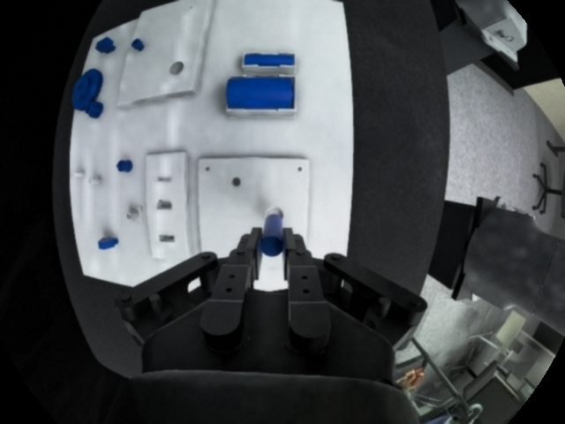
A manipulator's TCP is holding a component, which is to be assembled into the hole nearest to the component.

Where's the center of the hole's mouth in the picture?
(274, 215)
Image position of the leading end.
(273, 222)
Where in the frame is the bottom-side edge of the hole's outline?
(274, 223)
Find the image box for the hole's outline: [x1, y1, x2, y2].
[265, 206, 283, 223]
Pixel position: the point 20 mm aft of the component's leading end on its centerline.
(273, 230)
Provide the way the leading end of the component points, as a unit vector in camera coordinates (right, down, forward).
[-0.01, -0.30, 0.95]
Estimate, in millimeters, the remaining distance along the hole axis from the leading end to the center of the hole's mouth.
Hard to tell from nearly end-on: about 0 to 20 mm. A side view would settle it.
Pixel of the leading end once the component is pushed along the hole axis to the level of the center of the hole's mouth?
(273, 218)
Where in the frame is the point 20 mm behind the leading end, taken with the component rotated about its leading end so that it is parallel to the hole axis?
(273, 227)
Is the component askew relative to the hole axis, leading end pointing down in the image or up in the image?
Up
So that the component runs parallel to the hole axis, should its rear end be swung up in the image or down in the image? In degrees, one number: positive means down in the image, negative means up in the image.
-8
